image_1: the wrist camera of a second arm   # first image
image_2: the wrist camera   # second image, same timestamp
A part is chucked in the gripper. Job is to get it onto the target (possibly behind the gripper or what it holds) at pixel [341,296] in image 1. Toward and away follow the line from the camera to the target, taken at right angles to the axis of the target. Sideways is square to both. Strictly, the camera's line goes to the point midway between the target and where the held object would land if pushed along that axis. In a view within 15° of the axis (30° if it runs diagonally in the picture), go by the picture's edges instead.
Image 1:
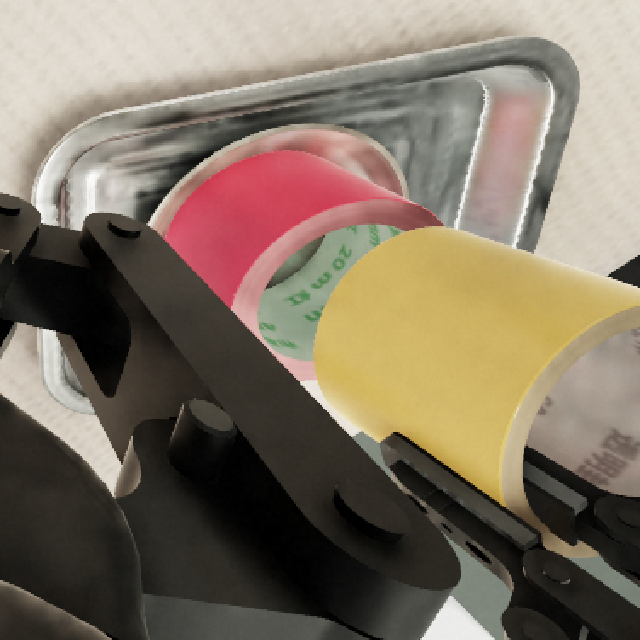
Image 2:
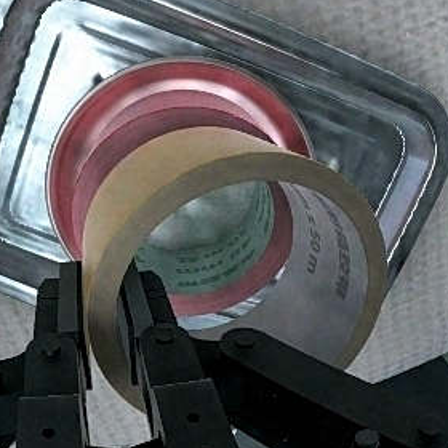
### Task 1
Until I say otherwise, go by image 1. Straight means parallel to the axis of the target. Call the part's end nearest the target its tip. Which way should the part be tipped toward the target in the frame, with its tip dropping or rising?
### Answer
rising

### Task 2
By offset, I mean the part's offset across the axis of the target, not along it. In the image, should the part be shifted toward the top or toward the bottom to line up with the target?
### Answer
Toward the bottom
